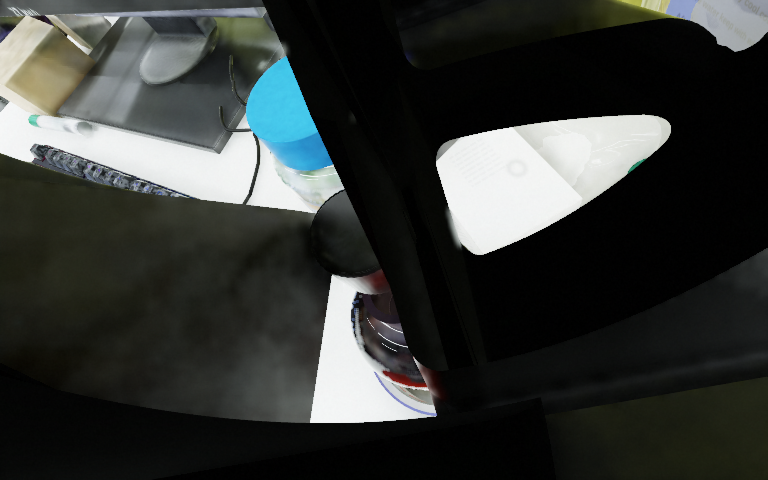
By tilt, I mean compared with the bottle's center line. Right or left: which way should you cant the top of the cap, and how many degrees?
Left, 2 degrees
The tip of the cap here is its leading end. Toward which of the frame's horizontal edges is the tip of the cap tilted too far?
Toward the top edge
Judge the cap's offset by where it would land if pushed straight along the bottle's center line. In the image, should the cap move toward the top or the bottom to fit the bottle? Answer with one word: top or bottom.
bottom
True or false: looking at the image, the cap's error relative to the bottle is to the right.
False
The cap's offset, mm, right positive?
-3.0 mm
